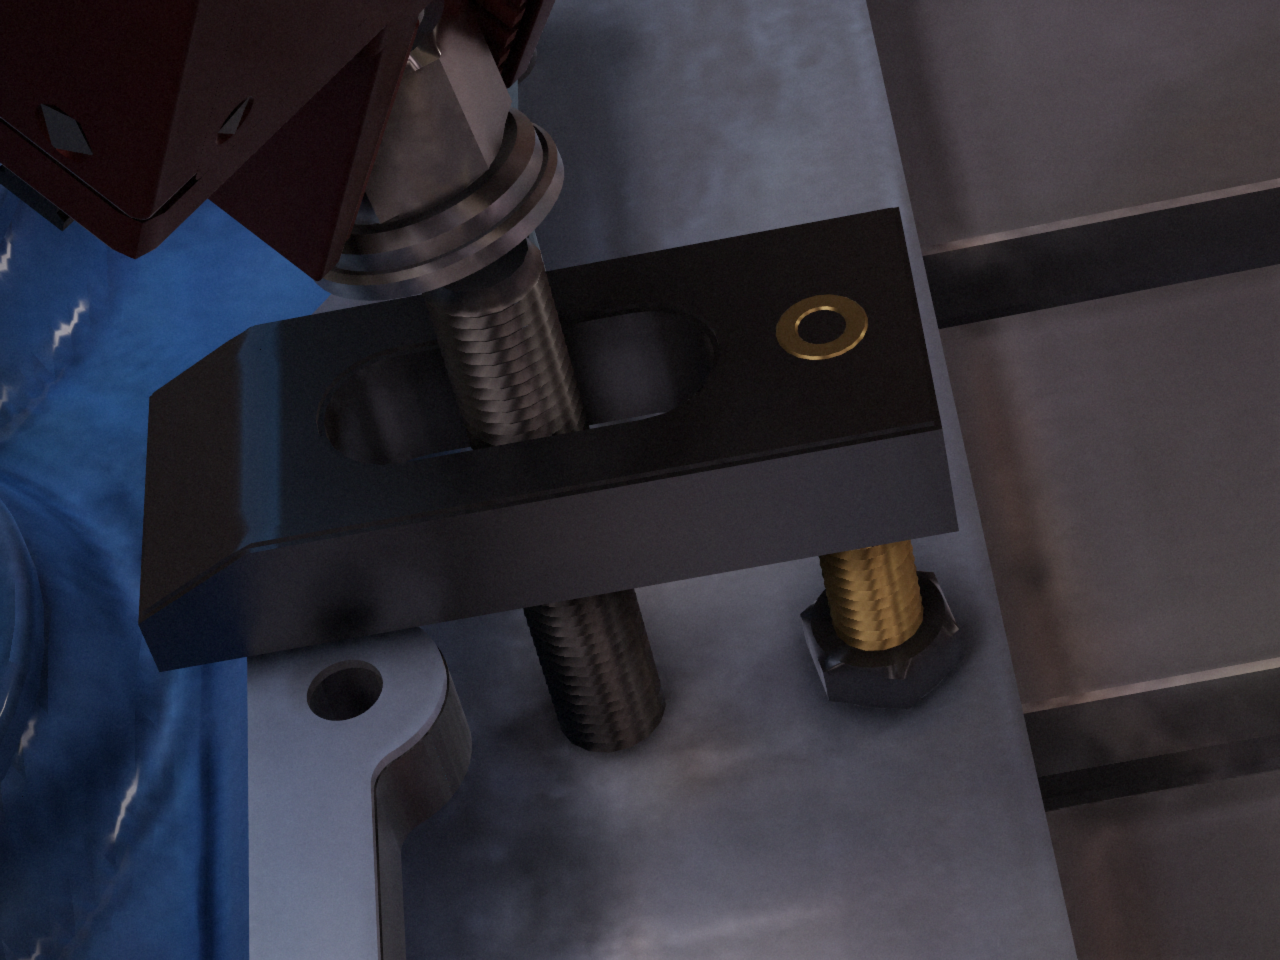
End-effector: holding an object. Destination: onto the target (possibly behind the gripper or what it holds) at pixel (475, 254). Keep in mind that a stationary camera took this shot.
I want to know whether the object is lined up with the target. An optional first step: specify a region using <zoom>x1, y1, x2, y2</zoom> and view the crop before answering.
<zoom>260, 0, 650, 390</zoom>
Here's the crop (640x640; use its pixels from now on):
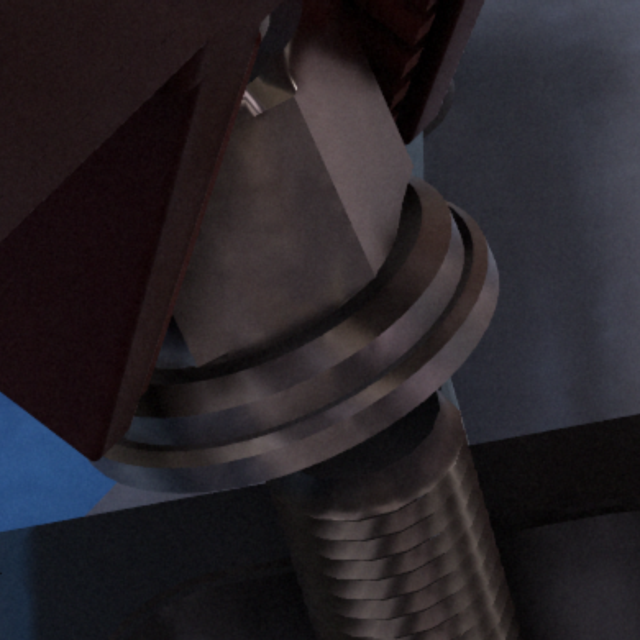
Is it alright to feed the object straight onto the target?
No. Swing the object's upper end 6.9° right and 10.0° toward the camera, pivoting on its bottom. Shift the object 3.2 mm right and 1.1 mm away from the camera. Then guide it straight on.
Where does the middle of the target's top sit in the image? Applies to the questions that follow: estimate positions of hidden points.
[354, 418]
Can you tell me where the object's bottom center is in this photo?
[286, 350]
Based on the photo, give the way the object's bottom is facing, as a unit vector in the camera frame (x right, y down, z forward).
[0.33, 0.75, 0.58]
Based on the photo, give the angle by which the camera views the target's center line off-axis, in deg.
49.4°
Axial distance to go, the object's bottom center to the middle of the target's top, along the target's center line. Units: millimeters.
8.8 mm
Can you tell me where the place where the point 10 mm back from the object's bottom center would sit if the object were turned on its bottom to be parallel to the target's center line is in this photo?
[253, 243]
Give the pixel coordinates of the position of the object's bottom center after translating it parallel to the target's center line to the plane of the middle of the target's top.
[314, 441]
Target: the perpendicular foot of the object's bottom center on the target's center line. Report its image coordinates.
[326, 327]
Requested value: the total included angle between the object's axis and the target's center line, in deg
12.2°
